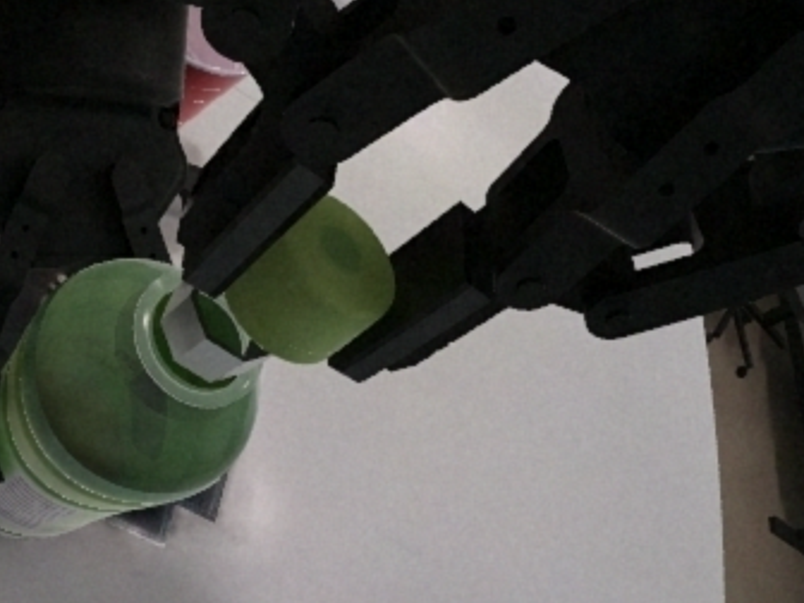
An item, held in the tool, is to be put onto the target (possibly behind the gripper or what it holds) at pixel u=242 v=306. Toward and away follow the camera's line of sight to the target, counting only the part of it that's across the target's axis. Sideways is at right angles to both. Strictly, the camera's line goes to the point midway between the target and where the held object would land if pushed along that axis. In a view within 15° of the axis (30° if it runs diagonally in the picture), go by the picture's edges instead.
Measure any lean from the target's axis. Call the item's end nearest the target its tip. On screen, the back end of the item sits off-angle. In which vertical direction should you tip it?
Down

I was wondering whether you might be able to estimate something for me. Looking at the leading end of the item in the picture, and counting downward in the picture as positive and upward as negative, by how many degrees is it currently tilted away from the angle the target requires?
+4°

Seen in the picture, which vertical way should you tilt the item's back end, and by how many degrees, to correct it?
Down, 4°

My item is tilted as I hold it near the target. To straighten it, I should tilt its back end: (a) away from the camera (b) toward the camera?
b

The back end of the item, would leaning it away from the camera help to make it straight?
No

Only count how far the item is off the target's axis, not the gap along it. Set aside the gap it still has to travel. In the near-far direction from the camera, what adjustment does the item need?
Move it nearer the camera.

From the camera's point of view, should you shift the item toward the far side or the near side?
The near side

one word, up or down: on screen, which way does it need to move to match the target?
up
